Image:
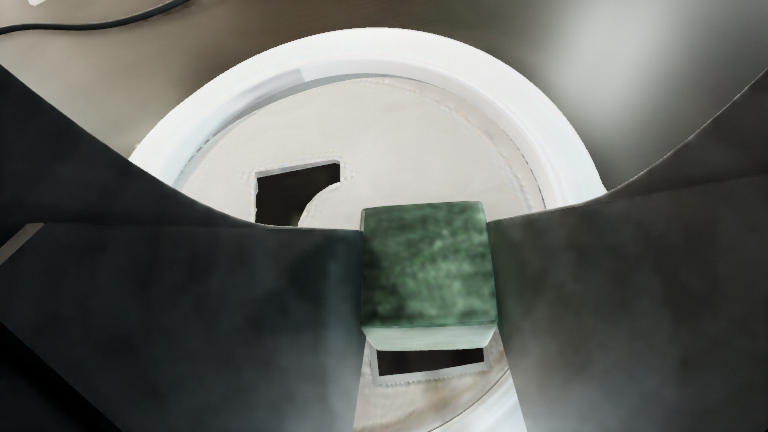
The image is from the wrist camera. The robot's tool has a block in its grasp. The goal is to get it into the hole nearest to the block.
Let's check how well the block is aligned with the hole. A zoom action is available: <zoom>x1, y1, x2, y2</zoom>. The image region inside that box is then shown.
<zoom>330, 172, 590, 432</zoom>
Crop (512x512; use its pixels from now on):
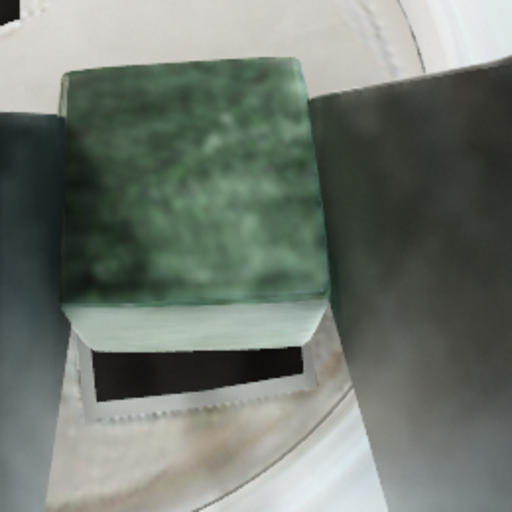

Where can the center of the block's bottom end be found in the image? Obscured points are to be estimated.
[192, 246]

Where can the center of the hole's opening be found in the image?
[183, 293]

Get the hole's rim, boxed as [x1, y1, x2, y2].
[58, 173, 324, 425]

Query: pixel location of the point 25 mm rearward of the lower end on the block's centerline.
[185, 185]

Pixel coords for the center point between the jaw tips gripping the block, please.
[180, 138]

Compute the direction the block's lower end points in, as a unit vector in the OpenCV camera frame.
[0.12, 0.45, 0.88]

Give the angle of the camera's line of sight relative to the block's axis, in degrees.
16 degrees

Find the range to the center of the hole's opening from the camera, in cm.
13.9 cm

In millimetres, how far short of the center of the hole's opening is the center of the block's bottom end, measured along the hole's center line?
Unclear from nearly end-on: about 8 to 22 mm. A look from the side would help.

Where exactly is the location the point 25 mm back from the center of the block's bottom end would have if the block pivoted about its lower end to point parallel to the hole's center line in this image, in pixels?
[189, 190]

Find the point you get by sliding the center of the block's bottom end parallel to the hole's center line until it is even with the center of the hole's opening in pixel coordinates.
[193, 273]

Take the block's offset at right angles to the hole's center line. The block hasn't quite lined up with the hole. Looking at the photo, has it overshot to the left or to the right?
It has overshot to the right.

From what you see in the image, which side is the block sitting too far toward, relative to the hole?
The right

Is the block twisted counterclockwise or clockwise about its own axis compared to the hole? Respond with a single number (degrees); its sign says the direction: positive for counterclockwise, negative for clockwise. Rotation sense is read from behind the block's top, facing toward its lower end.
-8

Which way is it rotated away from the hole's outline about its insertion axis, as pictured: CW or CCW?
CW

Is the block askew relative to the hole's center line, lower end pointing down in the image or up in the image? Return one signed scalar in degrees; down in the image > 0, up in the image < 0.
1

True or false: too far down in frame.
False

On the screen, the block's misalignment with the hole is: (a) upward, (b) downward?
(a) upward
